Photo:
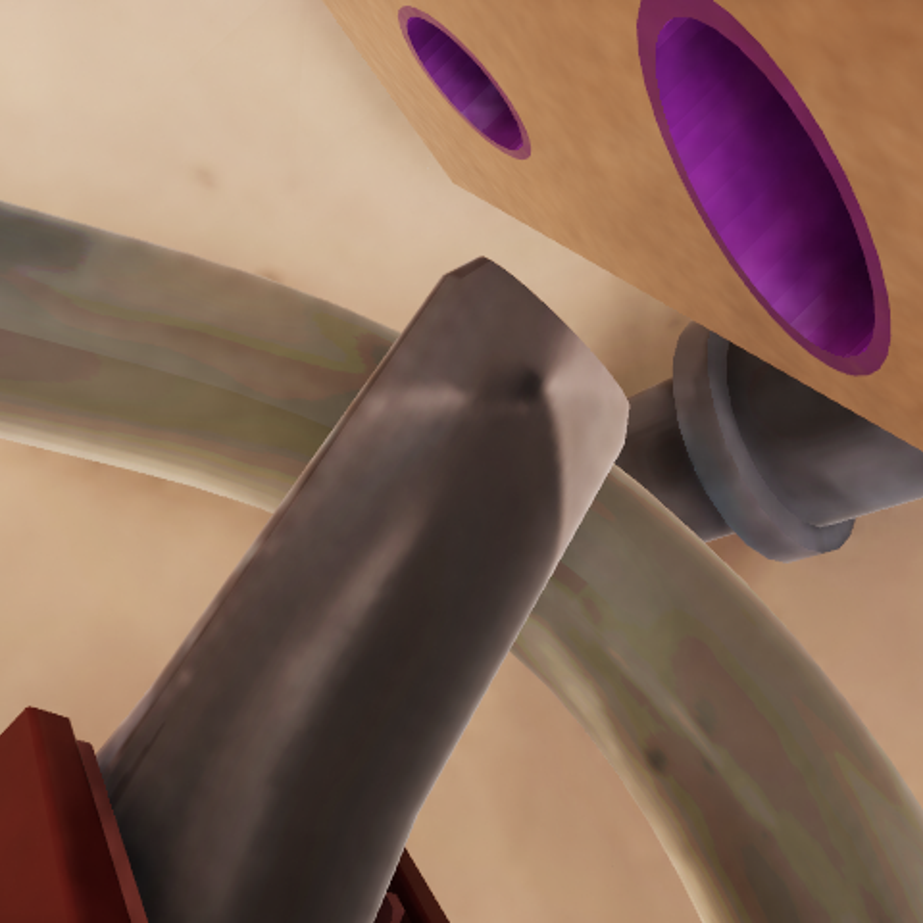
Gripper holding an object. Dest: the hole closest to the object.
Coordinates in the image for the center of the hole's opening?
(768, 211)
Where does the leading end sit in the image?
(559, 339)
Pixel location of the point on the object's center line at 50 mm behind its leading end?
(267, 798)
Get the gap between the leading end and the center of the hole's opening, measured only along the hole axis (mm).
16.2 mm
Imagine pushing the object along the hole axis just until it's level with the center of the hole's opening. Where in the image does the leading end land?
(681, 220)
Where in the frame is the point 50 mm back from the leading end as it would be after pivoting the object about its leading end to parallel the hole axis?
(183, 709)
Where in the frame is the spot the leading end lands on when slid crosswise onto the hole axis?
(622, 355)
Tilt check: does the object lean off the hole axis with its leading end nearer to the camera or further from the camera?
further
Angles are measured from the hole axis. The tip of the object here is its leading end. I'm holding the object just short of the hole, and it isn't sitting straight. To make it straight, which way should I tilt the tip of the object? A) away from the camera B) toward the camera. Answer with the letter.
B
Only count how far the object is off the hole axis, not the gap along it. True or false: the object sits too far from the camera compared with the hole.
True
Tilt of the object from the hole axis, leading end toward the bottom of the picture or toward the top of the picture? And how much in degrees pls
up, 13°
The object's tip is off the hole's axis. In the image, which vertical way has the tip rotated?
Up
